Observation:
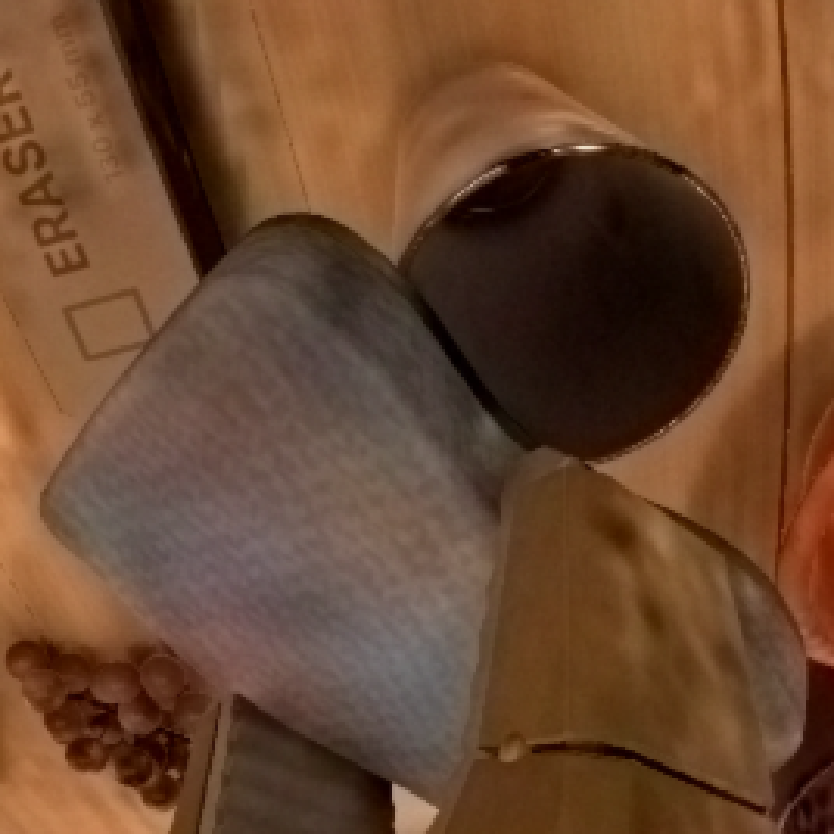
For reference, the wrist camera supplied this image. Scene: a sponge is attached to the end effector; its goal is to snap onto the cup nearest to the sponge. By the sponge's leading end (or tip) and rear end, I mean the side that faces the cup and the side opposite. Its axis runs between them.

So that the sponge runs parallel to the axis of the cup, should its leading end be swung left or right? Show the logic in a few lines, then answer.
Leading end at x=447, y=558
20 mm back along its center line: x=420, y=650
If it were straight, that would be at x=466, y=653
The difference has a component of 42.3 px left
At about 6.91 px/mm, that's 42.3 / 6.91 = 6.1 mm
Its rear end leans asin(6.1 / 20) = 18° that way, so its leading end points right
Answer: Left

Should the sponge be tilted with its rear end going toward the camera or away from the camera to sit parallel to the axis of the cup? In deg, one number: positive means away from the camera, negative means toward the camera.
7
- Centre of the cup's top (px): x=575, y=324
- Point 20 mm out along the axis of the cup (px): x=602, y=381
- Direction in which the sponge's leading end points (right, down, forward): [0.24, -0.53, 0.81]
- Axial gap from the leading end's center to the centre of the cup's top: 49.2 mm
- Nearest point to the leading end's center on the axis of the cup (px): x=650, y=485
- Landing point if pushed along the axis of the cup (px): x=413, y=384
